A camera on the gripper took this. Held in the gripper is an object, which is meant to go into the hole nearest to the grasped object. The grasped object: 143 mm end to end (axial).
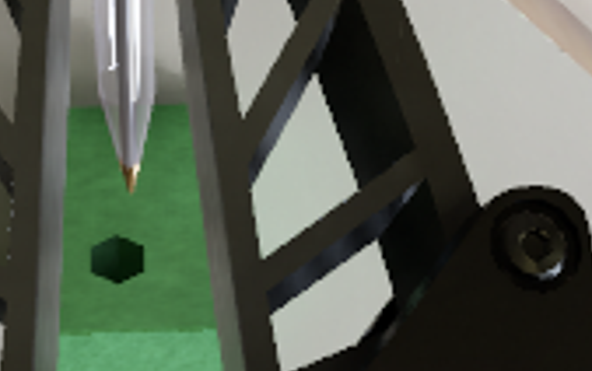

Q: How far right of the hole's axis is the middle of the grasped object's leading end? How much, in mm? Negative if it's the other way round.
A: +2
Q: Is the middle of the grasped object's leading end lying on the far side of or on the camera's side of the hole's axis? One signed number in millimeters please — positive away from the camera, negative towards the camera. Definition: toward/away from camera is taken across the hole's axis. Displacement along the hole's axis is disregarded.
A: -2
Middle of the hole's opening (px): [117, 259]
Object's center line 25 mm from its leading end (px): [125, 51]
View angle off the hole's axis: 39°
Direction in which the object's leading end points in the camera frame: [0.04, 0.78, 0.62]
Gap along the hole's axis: 16 mm
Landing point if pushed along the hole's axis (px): [133, 268]
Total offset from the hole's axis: 3 mm
